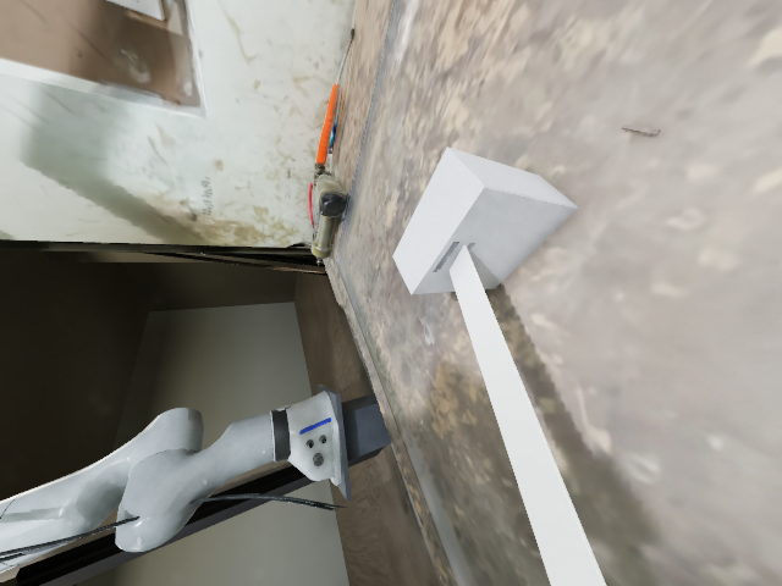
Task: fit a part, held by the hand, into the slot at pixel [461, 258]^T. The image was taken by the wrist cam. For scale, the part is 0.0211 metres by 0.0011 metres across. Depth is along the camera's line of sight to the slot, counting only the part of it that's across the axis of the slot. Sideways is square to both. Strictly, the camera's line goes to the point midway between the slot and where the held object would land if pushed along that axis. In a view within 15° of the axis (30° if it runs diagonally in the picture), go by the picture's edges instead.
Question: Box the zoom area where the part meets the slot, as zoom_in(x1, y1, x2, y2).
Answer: zoom_in(380, 210, 550, 380)
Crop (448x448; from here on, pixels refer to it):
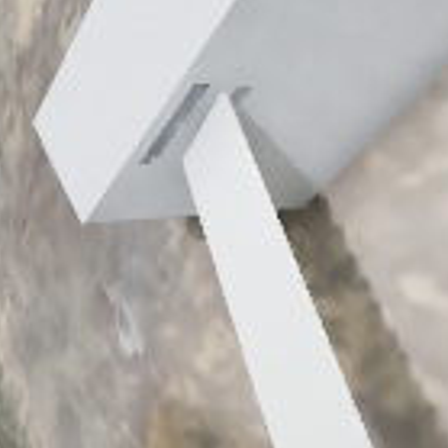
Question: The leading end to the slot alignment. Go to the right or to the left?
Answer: right
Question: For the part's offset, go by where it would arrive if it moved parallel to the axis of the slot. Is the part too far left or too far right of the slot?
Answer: left
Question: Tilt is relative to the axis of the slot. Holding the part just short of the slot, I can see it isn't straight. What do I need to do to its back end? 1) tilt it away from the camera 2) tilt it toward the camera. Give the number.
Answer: 1
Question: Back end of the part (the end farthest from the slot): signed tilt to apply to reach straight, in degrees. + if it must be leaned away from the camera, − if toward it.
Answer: 12°
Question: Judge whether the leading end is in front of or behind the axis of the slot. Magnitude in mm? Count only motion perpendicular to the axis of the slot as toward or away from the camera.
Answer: in front, 6.0 mm
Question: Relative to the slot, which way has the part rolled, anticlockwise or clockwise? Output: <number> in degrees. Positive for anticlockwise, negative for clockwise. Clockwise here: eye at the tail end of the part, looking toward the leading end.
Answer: +8
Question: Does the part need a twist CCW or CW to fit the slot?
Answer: It needs an 8° twist CW.
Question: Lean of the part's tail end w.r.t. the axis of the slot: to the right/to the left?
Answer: left
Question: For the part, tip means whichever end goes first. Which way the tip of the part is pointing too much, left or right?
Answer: It points too much to the right.
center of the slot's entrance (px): (214, 127)
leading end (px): (202, 128)
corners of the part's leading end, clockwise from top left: (221, 92), (226, 92), (186, 161), (181, 161)
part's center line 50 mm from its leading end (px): (277, 332)
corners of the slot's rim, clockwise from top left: (238, 85), (253, 86), (193, 163), (179, 163)
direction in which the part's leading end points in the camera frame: [-0.09, -0.78, 0.62]
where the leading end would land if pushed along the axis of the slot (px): (198, 121)
